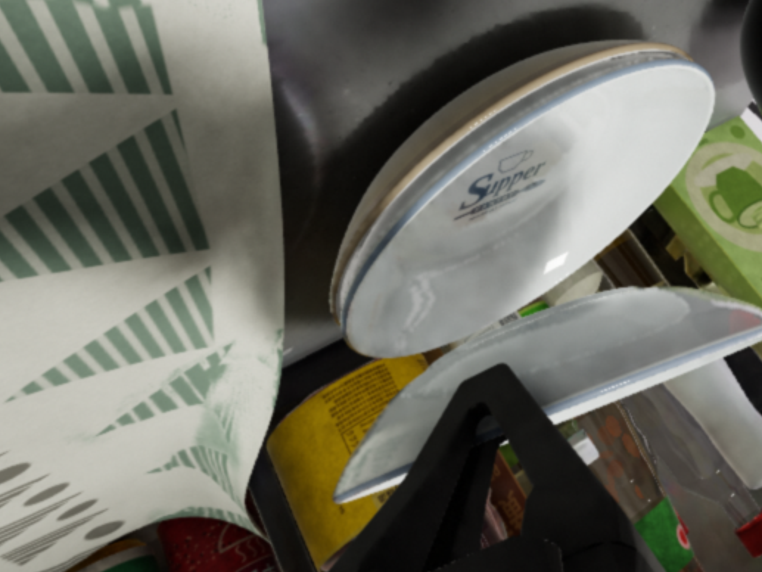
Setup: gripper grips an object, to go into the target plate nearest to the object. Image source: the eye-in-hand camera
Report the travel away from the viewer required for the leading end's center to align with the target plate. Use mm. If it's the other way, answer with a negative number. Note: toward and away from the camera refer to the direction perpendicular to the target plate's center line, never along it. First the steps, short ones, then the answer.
Leading end at [538, 333], target plate at [546, 228]
Gap along the axis ≈ 41.5 mm
Pushed straight in, it lands at [482, 250]
Its miss has a component of 19.7 px toward the viewer
Scale that way ≈ 0.76 px/mm
Offset = 19.7 / 0.76 = 25.9 mm
So: 25.9

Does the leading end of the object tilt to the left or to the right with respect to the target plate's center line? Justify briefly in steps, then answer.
Leading end at [538, 333]
30 mm back along its center line: [566, 411]
If it were straight, that would be at [583, 401]
The difference has a component of 20.8 px to the left
At about 2.73 px/mm, that's 20.8 / 2.73 = 7.6 mm
Its tail end leans asin(7.6 / 30) = 15° that way, so its leading end points to the right
So: right

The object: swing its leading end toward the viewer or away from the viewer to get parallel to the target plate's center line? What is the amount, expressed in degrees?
2° away

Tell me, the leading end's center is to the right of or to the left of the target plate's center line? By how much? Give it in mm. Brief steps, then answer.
Leading end at [538, 333], target plate at [546, 228]
Gap along the axis ≈ 41.5 mm
Pushed straight in, it lands at [482, 250]
Its miss has a component of 65.0 px to the left
Scale that way ≈ 2.29 px/mm
Offset = 65.0 / 2.29 = 28.4 mm
So: 28.4 mm left
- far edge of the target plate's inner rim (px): [569, 274]
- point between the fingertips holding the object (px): [490, 381]
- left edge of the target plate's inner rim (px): [373, 353]
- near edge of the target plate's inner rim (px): [502, 142]
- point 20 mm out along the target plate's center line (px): [571, 262]
